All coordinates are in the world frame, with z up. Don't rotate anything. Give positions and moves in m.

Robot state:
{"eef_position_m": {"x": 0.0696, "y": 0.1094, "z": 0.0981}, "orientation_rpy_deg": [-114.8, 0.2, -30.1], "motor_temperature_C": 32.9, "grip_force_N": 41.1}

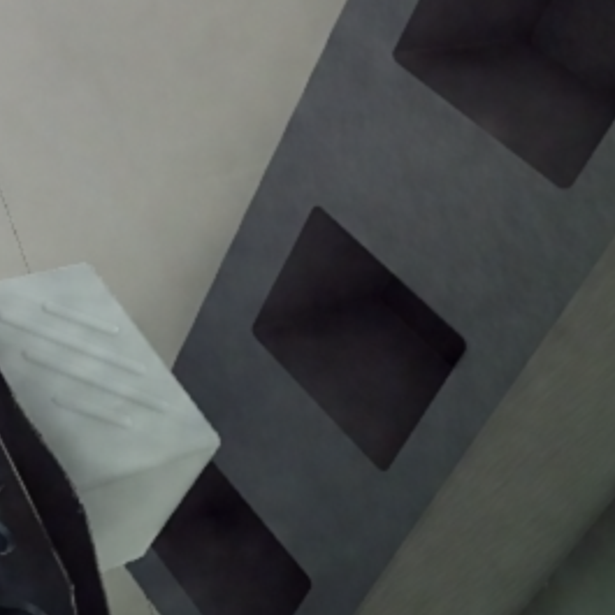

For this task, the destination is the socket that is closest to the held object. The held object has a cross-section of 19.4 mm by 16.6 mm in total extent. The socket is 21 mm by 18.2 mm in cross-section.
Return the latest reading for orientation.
[-114.8, 0.2, -30.1]
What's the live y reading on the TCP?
0.1094 m
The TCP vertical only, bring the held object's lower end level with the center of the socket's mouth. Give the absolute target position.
{"x": 0.0696, "y": 0.1094, "z": 0.0642}
